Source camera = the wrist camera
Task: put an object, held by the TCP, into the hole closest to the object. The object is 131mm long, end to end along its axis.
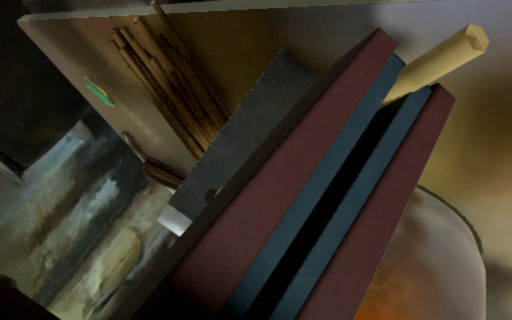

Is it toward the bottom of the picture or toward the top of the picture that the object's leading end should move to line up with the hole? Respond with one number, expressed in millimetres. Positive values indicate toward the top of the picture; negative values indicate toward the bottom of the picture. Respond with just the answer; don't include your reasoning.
0
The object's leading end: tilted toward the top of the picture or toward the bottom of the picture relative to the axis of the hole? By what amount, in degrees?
up, 1 deg
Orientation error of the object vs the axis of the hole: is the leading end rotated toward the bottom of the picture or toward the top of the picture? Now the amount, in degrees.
up, 1 deg
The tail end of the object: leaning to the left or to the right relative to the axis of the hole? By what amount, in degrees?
right, 3 deg
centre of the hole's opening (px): (214, 198)
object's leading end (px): (215, 196)
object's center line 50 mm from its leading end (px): (257, 171)
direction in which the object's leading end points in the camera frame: [-0.35, 0.24, 0.91]
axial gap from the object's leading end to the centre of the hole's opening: 5 mm
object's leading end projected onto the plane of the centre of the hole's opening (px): (213, 199)
